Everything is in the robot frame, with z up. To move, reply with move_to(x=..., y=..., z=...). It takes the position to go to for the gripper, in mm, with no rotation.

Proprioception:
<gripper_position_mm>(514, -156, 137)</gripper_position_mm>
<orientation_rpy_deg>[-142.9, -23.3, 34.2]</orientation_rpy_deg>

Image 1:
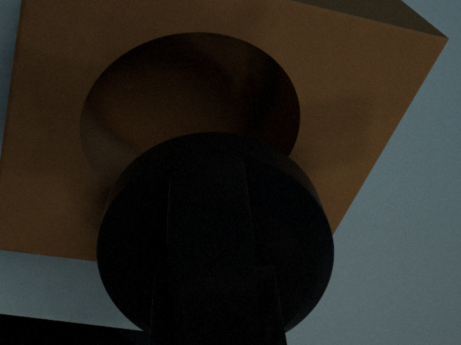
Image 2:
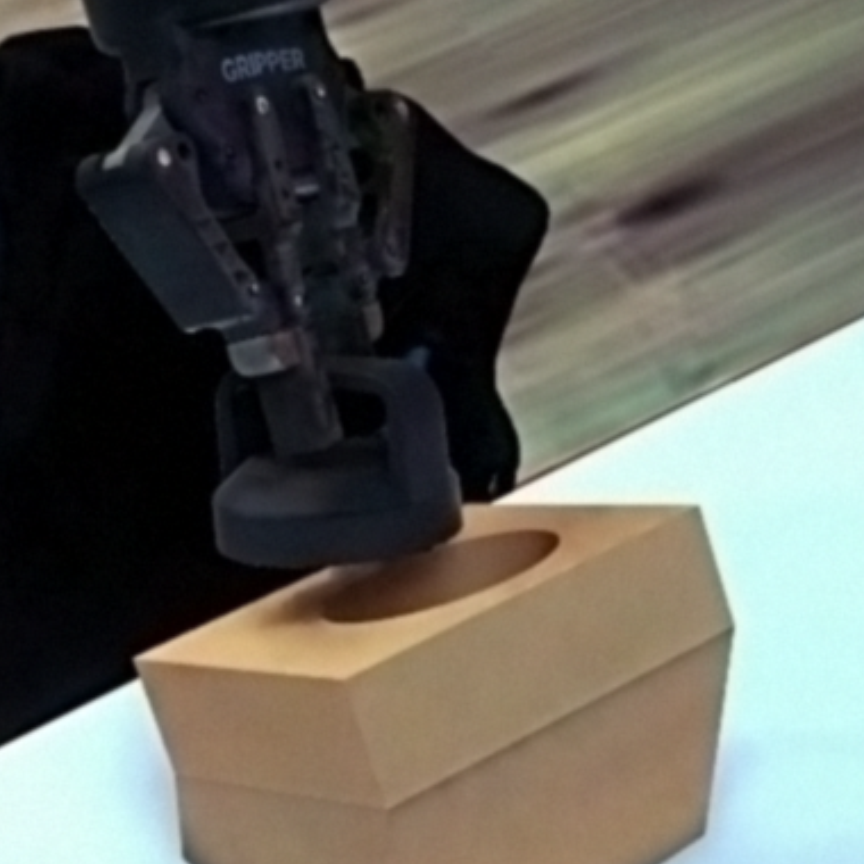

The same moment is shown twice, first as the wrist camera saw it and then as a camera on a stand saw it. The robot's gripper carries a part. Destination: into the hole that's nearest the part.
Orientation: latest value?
[-142.9, -23.3, 34.2]
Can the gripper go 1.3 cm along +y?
move_to(x=514, y=-143, z=137)
